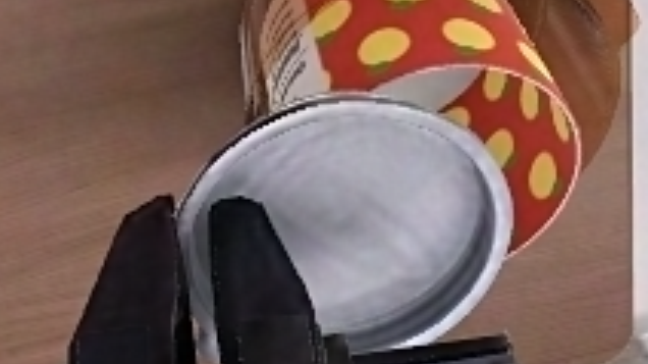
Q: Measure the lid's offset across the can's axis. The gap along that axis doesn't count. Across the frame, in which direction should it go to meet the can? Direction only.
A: right
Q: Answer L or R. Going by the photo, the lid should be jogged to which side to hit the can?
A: R
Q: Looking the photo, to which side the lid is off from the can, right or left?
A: Left
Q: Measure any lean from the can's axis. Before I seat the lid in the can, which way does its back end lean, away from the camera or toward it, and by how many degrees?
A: Toward the camera, by 4.6 degrees.
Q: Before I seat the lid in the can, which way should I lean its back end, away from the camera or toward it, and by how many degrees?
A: Away from the camera, by 4.6 degrees.
